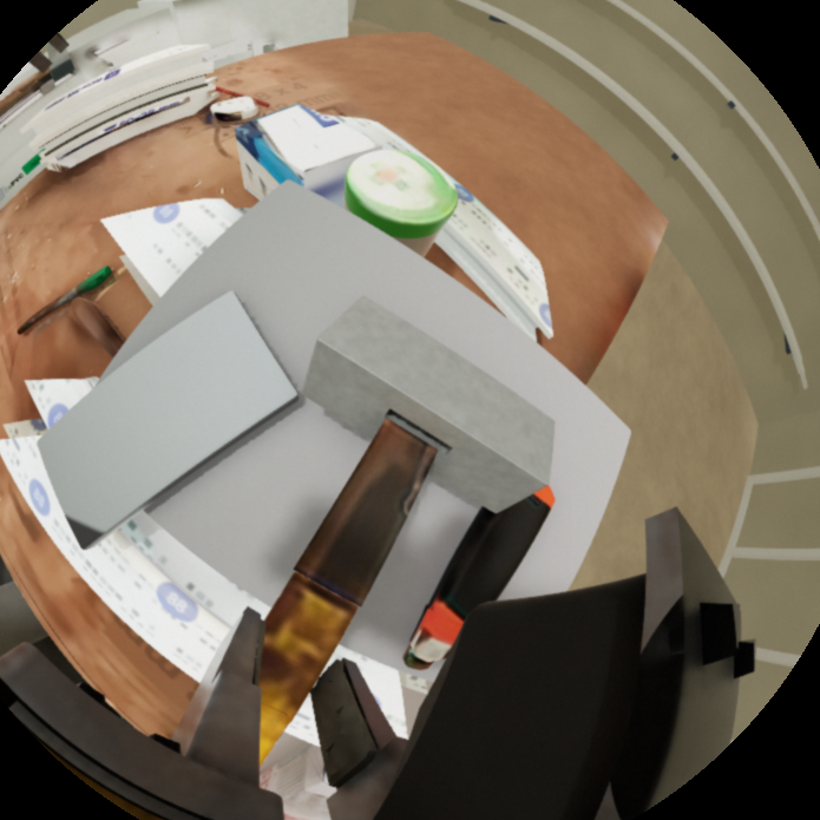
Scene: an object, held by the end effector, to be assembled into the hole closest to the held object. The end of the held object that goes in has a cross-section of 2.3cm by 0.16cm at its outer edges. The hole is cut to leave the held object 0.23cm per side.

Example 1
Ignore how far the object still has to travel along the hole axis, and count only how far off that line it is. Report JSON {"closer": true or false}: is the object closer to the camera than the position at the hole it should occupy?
{"closer": false}

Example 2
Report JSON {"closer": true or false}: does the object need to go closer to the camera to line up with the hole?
{"closer": true}

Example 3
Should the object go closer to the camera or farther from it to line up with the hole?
Closer

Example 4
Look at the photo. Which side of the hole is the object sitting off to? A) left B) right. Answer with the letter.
A

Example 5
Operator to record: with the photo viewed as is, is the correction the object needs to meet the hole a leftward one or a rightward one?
Rightward

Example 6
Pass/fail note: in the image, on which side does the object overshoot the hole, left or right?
Left

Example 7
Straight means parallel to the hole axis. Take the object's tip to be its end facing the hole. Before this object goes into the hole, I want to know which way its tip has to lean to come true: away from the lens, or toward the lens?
Away from the lens

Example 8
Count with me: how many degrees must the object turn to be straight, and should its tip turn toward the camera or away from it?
4.7 degrees, away from the camera.

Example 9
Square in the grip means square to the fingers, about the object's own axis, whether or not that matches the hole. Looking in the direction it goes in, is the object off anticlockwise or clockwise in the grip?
anticlockwise
